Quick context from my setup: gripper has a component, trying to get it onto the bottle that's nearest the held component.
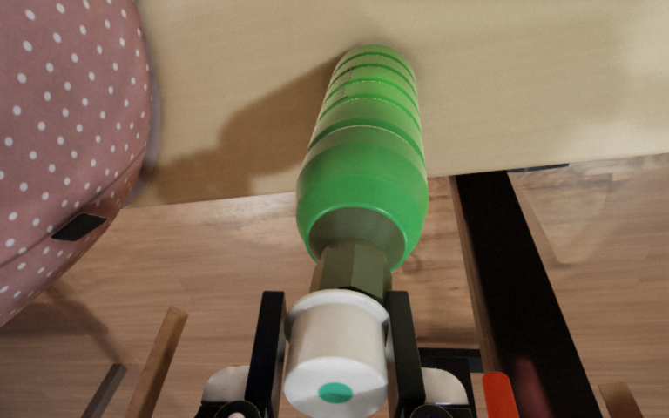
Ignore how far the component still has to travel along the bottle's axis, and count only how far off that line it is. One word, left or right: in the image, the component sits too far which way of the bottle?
left
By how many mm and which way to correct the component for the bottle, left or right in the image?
3 mm right
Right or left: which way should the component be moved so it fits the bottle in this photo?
right
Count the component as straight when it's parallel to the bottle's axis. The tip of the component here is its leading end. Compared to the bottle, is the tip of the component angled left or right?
Left.
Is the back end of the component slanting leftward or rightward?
It slants rightward.
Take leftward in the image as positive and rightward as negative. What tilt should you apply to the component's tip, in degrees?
-3.9°
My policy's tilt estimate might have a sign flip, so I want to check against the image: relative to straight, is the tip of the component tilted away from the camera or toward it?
The tip is tilted away from the camera.
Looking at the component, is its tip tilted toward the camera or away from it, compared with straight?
away
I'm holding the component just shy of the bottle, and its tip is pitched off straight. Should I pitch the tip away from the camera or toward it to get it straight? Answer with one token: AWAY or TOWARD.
TOWARD
